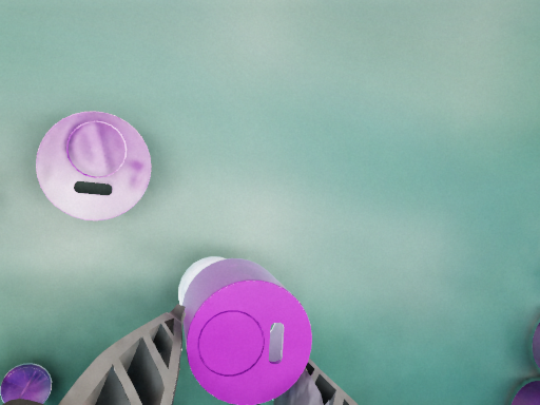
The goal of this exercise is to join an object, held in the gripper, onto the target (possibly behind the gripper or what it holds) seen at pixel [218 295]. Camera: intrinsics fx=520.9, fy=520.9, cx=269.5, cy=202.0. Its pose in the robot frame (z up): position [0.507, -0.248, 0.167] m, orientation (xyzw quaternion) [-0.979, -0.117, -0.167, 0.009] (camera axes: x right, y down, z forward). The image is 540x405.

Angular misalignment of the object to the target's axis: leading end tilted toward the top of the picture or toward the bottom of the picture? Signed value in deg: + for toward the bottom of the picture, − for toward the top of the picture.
-2
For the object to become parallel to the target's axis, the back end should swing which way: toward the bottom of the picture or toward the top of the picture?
Up
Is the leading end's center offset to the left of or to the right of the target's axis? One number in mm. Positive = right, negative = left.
-1.5
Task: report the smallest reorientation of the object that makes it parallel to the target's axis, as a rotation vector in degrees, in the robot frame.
[-4, 7, 0]
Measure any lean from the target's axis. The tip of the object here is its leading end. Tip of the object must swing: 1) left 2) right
1
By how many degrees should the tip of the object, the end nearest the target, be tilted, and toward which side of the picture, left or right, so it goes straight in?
8° to the left
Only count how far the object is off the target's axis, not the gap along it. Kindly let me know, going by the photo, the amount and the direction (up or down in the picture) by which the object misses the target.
Up, 1.1 mm
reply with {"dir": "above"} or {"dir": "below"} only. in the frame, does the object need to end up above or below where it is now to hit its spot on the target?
{"dir": "below"}
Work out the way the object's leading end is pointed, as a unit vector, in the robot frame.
[0.13, 0.06, -0.99]
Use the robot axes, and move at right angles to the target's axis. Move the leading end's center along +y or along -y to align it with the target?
-y
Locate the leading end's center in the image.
[233, 308]
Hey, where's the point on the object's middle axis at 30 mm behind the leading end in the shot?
[250, 343]
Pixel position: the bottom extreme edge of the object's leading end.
[233, 357]
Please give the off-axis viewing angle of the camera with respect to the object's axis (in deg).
16°
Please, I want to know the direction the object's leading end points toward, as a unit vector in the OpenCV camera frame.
[-0.20, -0.05, 0.98]
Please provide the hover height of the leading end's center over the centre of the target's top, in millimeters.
23.0 mm
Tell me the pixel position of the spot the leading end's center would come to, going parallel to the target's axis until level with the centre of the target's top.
[213, 292]
